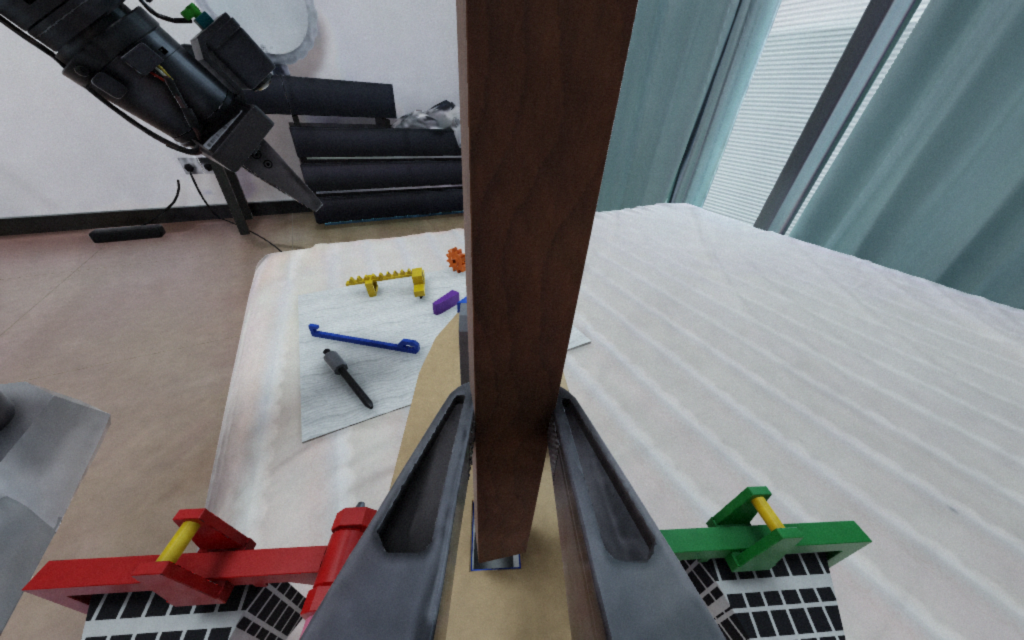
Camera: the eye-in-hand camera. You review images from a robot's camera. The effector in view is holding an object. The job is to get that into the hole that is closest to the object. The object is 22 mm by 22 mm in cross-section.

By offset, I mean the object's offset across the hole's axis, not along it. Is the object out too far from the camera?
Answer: No
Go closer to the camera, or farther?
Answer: Farther.
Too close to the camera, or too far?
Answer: Too close.
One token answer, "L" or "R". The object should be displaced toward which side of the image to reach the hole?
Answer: L
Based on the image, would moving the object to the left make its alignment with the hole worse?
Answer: No
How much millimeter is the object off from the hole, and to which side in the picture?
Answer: 1.6 mm to the right
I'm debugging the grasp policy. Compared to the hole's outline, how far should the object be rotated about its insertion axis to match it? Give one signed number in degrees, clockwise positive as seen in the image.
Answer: 8°
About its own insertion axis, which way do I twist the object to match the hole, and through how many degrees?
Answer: Clockwise, through 8 degrees.
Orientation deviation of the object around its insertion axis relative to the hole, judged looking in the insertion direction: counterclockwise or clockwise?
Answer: counterclockwise
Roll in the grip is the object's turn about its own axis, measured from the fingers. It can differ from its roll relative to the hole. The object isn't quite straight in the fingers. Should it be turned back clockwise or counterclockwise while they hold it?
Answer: It should be turned back clockwise, 12 degrees.
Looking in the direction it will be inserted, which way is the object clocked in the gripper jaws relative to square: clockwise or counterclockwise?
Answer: Counterclockwise
